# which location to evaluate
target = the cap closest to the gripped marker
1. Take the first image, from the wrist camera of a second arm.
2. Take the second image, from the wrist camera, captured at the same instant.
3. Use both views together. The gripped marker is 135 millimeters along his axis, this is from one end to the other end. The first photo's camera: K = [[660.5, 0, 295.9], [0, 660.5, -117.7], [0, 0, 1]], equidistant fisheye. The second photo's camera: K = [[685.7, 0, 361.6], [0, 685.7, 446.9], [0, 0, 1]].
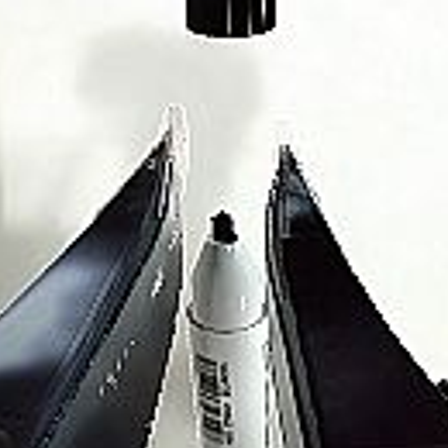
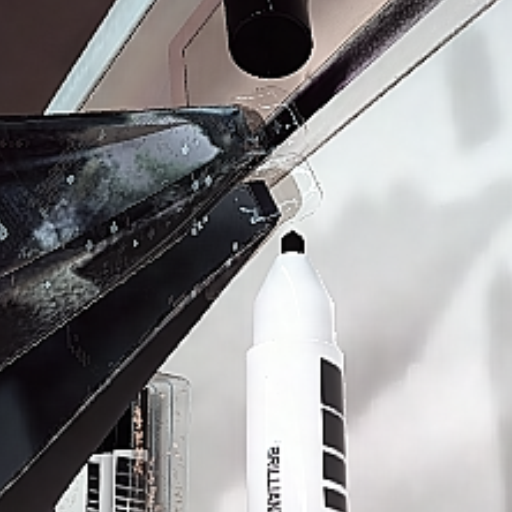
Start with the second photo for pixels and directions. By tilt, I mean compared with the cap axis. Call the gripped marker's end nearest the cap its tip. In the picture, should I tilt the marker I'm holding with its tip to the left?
Yes
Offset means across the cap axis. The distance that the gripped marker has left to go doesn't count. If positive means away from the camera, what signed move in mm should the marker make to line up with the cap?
-2.1 mm
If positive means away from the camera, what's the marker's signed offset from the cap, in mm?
+2.1 mm
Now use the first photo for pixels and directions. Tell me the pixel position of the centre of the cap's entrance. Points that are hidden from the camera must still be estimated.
[230, 25]
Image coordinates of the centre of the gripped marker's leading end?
[222, 209]
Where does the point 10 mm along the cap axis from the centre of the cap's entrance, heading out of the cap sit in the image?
[231, 82]
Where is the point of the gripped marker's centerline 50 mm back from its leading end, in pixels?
[232, 406]
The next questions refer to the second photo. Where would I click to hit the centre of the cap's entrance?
[271, 47]
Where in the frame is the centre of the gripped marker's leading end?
[292, 229]
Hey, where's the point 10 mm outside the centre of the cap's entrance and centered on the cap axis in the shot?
[277, 94]
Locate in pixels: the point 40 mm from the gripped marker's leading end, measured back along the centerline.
[297, 458]
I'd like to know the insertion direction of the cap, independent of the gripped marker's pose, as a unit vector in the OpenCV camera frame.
[-0.13, -0.96, 0.23]
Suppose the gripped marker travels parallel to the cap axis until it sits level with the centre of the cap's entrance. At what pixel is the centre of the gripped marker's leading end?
[271, 56]
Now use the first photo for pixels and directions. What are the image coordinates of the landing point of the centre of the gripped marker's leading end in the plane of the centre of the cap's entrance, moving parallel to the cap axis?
[217, 26]
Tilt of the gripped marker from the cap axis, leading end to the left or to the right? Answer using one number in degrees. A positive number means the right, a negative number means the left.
0
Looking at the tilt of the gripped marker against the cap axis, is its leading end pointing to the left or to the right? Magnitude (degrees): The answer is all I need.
0 deg
